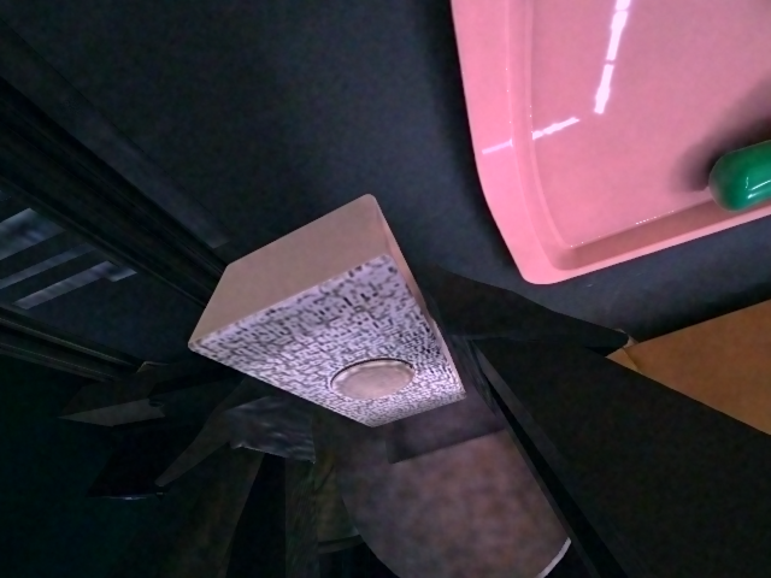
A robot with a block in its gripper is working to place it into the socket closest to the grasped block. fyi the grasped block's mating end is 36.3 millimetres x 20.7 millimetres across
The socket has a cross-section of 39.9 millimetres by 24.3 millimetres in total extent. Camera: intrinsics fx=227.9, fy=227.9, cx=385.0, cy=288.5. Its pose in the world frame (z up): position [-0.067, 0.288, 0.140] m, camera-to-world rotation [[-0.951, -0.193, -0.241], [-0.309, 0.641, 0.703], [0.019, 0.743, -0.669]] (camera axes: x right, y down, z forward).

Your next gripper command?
Shift the block 7.0 mm right and 8.3 mm down in the image. Then push it straight in.
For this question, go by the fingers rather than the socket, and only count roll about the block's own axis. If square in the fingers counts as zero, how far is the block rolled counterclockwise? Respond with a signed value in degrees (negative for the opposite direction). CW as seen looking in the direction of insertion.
-2
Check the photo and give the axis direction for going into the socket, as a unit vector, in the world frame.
[-0.66, 0.75, 0.00]
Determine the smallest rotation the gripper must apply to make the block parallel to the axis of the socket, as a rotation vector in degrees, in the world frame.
[0, 0, 1]
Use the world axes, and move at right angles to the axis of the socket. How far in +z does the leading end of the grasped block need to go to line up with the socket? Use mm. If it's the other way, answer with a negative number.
8.4
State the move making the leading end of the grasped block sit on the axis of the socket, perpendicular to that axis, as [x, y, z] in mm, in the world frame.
[-5.1, -4.5, 8.4]
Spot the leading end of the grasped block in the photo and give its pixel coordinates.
[411, 385]
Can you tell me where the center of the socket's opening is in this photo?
[432, 407]
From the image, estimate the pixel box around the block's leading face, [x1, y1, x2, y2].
[366, 345, 468, 428]
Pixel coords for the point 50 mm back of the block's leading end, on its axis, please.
[344, 317]
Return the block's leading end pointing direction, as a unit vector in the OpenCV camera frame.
[0.39, 0.61, 0.69]
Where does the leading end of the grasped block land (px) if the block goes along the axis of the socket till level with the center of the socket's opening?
[412, 386]
